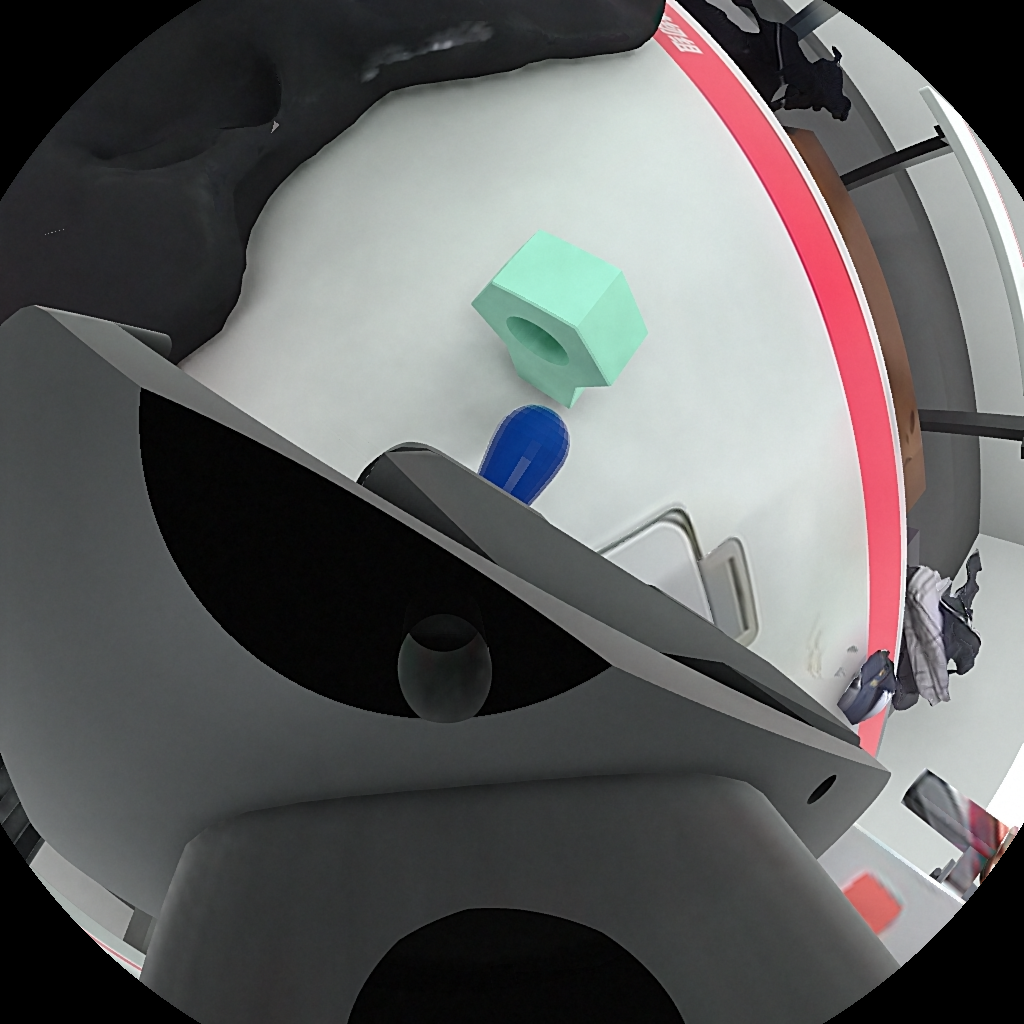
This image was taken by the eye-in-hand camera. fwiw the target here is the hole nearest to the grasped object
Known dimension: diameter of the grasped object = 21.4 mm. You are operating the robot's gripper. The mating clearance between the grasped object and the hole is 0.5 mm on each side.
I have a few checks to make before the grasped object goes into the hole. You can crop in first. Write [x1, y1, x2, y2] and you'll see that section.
[480, 270, 720, 510]
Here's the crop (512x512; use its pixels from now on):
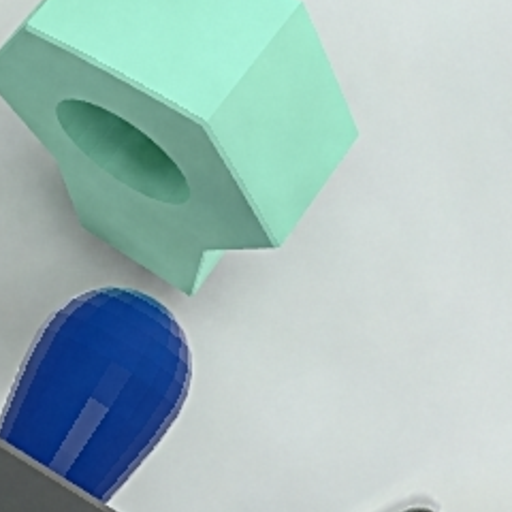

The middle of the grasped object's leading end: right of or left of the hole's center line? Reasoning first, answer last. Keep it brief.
Leading end at [152, 300], hole at [122, 152]
Gap along the axis ≈ 15.5 mm
Pushed straight in, it lands at [216, 211]
Its miss has a component of 111.1 px right
Scale that way ≈ 7.33 px/mm
Offset = 111.1 / 7.33 = 15.2 mm
Final answer: right

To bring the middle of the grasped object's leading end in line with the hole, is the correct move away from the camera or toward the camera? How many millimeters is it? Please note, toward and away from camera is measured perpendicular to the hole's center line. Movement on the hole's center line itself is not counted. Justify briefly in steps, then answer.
Leading end at [152, 300], hole at [122, 152]
Gap along the axis ≈ 15.5 mm
Pushed straight in, it lands at [216, 211]
Its miss has a component of 8.8 px toward the camera
Scale that way ≈ 2.42 px/mm
Offset = 8.8 / 2.42 = 3.6 mm
Final answer: 3.6 mm away

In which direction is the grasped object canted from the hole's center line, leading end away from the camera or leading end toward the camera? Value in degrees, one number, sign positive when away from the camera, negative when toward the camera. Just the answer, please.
+1

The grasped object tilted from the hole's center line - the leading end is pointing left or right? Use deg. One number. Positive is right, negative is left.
-5

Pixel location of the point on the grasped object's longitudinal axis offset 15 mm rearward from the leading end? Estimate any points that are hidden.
[94, 396]

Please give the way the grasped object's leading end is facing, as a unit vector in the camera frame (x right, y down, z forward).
[0.51, -0.86, -0.03]
